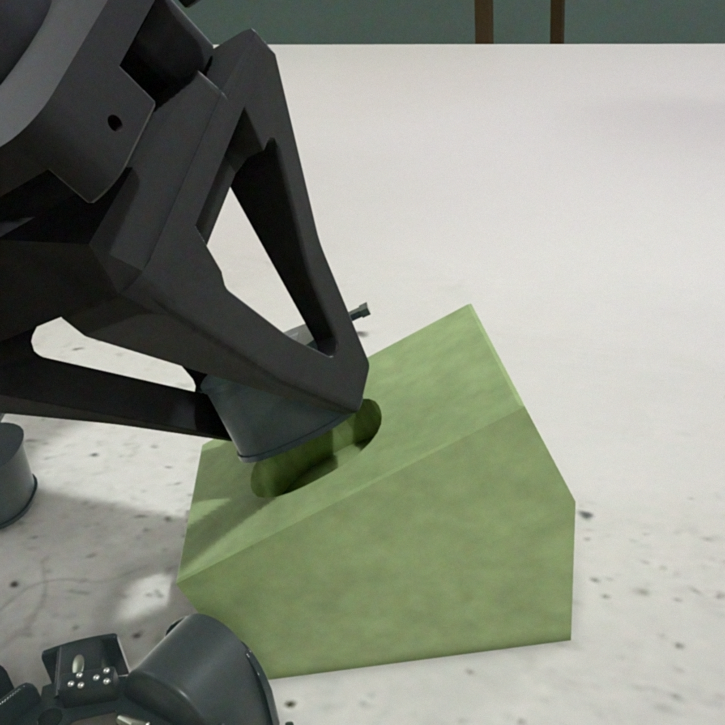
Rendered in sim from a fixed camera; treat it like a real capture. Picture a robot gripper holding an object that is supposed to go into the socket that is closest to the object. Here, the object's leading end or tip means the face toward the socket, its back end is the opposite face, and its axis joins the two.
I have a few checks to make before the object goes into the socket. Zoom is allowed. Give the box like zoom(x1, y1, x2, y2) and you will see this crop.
zoom(200, 340, 430, 570)
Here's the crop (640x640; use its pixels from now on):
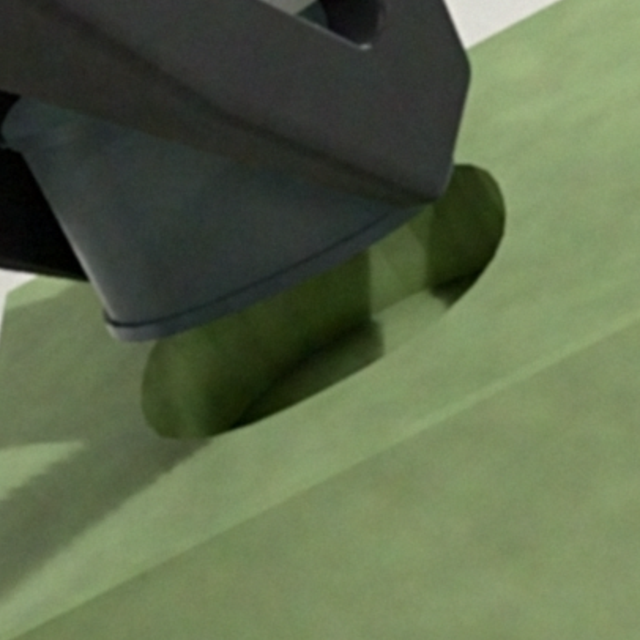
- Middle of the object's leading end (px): (282, 239)
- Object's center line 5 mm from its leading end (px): (257, 190)
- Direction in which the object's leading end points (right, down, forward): [0.43, 0.87, 0.25]
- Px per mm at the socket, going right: 11.4
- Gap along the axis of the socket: 7 mm
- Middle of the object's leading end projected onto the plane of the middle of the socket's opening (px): (320, 297)
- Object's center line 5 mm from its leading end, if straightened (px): (253, 195)
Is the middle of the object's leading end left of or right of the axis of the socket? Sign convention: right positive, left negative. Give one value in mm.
0
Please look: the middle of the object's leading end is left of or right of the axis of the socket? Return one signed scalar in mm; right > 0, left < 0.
0
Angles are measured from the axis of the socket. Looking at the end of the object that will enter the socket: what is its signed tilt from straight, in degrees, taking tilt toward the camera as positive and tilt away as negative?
7.5°
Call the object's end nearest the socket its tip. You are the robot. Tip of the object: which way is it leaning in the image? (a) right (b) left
b
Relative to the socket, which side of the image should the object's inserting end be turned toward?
Right
